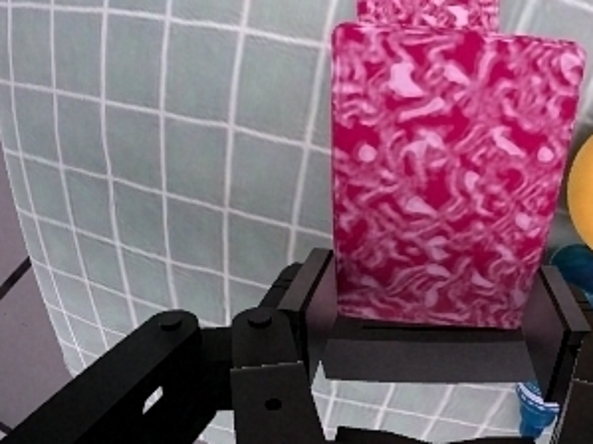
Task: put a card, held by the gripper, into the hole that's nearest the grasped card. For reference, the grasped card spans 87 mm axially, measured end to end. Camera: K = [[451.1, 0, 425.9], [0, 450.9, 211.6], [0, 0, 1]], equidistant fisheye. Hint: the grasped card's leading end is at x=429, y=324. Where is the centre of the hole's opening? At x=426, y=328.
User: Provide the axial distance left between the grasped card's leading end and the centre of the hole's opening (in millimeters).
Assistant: 23.0
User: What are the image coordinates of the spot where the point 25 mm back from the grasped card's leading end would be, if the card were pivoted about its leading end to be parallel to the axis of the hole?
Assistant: x=429, y=260
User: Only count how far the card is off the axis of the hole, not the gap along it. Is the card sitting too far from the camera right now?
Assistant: No
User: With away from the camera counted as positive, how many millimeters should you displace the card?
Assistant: 20.0 mm
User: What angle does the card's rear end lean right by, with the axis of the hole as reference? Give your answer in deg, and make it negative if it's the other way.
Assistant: 5
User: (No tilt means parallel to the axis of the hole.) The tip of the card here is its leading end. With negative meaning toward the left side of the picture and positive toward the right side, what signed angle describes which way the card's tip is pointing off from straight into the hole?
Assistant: -5°
